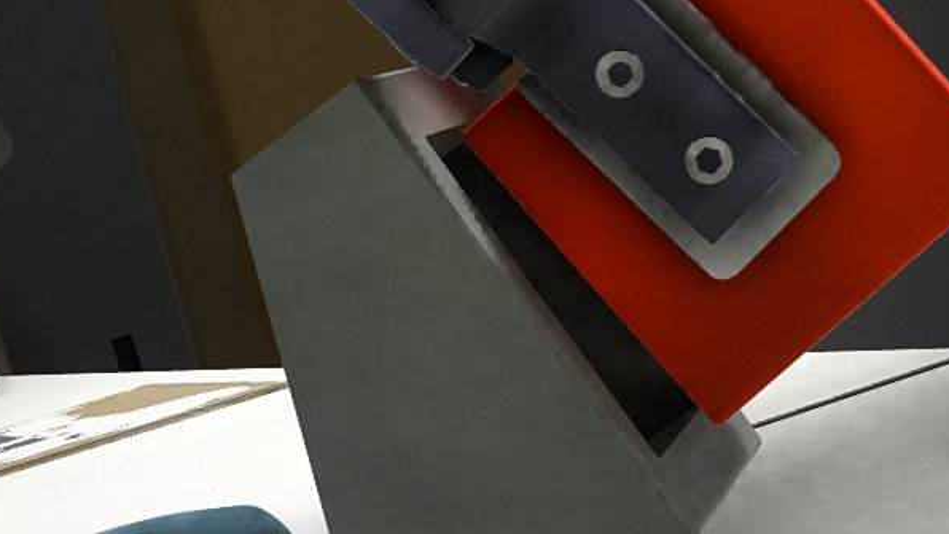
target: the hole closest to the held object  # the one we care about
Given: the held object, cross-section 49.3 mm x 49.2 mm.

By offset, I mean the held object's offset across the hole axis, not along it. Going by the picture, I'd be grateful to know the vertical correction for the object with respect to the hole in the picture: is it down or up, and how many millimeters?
Up, 2.2 mm
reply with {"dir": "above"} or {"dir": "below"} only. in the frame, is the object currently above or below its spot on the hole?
{"dir": "below"}
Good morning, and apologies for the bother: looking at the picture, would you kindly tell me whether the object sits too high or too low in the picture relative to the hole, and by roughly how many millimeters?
Too low, by 2.2 mm
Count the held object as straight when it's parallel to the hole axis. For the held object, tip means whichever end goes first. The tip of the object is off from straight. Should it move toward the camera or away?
away
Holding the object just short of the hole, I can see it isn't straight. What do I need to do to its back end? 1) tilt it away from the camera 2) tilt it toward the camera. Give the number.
2
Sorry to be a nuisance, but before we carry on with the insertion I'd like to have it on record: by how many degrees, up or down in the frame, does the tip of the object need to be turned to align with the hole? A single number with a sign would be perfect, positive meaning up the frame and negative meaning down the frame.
+5°
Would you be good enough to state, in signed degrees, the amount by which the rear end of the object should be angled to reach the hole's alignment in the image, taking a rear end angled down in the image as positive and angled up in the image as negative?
+5°
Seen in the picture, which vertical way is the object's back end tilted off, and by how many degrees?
Up, 5°
